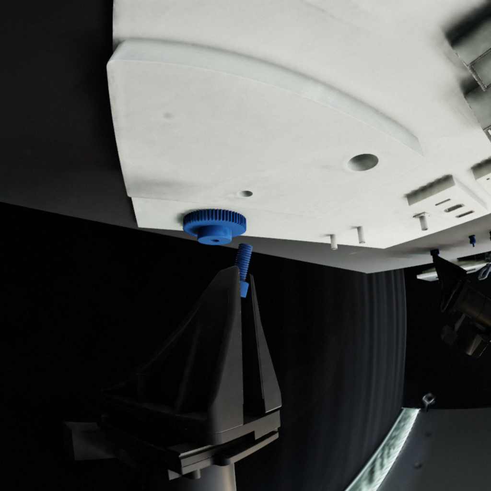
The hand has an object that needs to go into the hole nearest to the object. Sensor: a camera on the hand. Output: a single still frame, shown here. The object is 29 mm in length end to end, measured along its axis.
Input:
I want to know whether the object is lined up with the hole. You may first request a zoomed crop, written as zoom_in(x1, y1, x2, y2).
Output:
zoom_in(190, 160, 310, 280)
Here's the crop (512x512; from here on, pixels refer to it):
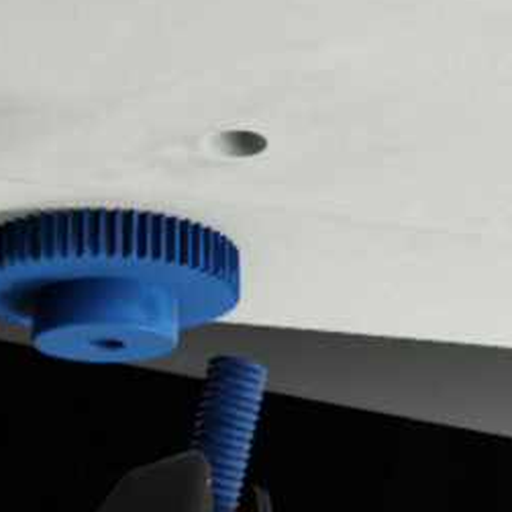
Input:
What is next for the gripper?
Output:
Tilt the object's back end 14° right, pivoting on its leading end. Move the object 4.9 mm to the far side. Then slide it straight in.
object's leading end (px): [238, 365]
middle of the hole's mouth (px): [236, 144]
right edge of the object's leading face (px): [268, 372]
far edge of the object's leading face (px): [238, 372]
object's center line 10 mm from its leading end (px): [221, 438]
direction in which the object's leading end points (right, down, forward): [0.23, -0.95, 0.23]
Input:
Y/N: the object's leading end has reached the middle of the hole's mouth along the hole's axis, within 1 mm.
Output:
no
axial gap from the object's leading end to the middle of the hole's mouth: 34.6 mm
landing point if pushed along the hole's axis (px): [234, 130]
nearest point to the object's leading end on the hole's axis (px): [240, 374]
